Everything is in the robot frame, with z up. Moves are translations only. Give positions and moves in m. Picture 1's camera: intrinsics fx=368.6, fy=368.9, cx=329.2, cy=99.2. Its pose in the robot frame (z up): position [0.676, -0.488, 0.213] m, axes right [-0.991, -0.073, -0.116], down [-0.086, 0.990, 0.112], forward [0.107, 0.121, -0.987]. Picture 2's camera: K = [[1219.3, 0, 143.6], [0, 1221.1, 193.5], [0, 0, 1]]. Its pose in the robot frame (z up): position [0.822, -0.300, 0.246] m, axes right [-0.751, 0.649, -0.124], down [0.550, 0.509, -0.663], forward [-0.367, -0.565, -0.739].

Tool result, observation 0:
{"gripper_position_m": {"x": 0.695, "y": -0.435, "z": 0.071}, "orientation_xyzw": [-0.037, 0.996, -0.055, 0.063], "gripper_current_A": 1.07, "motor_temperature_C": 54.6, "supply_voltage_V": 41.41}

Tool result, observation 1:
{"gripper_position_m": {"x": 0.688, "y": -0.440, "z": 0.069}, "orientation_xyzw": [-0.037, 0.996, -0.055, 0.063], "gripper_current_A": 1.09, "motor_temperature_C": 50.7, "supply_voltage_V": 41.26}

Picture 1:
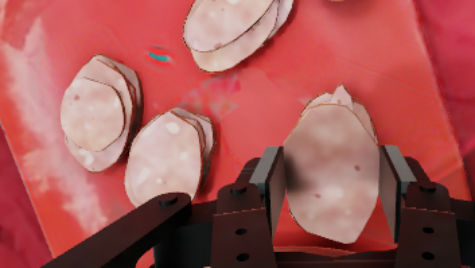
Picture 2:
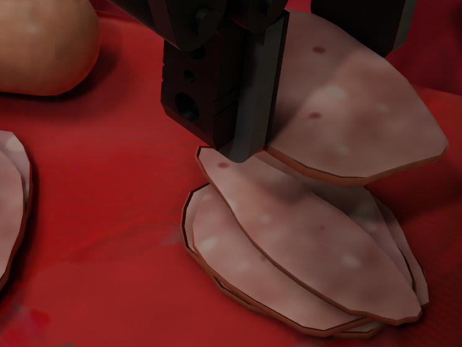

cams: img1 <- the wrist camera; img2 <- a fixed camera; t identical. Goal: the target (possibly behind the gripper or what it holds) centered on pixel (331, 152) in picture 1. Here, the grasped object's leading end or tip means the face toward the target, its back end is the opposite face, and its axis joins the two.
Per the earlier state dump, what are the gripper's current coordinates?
{"x": 0.688, "y": -0.440, "z": 0.069}
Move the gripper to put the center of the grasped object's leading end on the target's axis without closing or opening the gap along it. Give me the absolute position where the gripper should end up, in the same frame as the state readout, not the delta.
{"x": 0.692, "y": -0.439, "z": 0.069}
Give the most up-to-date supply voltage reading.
41.26 V
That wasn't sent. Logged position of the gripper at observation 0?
{"x": 0.695, "y": -0.435, "z": 0.071}
